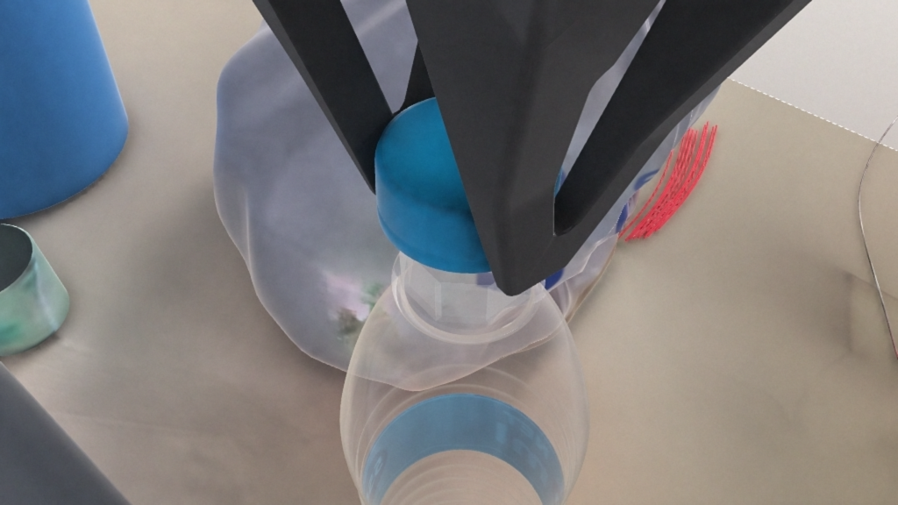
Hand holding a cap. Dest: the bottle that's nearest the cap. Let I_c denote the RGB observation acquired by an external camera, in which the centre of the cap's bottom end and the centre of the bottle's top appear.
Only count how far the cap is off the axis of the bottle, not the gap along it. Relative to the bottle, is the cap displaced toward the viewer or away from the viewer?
Away from the viewer

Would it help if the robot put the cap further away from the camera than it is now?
No

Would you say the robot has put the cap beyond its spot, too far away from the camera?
Yes

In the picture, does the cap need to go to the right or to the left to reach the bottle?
It needs to go to the right.

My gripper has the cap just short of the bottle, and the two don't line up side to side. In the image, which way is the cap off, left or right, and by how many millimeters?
Left, 1 mm

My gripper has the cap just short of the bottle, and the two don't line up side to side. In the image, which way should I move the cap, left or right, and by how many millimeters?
Right, 1 mm

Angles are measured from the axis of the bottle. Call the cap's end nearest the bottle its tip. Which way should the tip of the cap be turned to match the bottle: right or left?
Right

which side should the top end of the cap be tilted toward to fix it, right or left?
left
